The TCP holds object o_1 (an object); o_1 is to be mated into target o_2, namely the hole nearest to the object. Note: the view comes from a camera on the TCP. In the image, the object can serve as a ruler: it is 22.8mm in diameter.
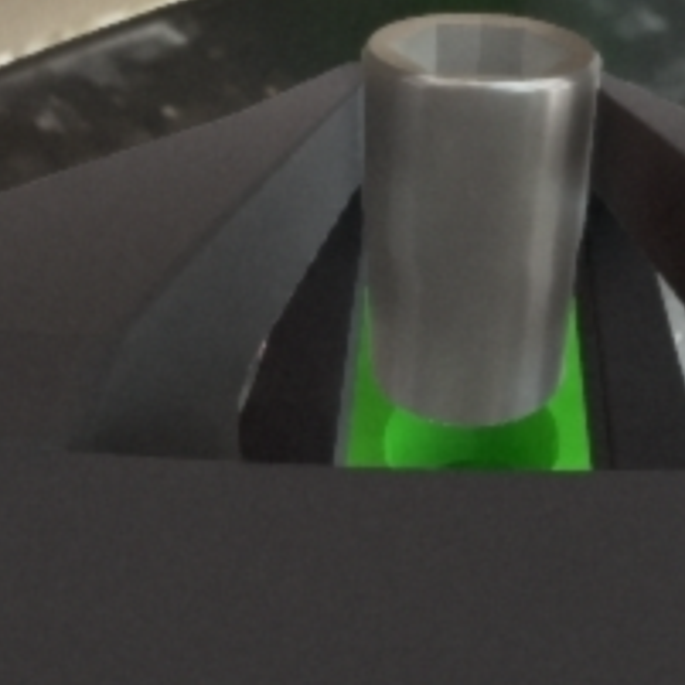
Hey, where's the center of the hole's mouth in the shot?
(471, 439)
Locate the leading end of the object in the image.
(467, 369)
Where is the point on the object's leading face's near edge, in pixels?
(470, 432)
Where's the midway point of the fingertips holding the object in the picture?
(474, 119)
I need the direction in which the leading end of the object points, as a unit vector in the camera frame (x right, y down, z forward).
[-0.07, 0.86, 0.51]
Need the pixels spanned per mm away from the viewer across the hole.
5.9
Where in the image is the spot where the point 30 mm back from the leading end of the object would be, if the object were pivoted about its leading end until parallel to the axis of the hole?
(461, 161)
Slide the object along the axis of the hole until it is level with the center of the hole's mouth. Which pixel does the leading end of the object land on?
(471, 489)
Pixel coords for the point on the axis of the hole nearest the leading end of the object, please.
(468, 316)
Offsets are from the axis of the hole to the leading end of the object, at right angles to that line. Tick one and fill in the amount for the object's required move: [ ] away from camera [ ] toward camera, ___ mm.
Away from camera, 8.1 mm
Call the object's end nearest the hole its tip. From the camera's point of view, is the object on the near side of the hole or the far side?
The near side.
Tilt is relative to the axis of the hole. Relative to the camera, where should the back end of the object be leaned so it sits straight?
Toward the camera
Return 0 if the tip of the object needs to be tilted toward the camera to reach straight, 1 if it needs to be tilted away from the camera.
1
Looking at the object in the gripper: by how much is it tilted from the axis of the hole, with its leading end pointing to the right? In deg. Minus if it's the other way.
-3
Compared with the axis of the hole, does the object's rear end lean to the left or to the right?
right
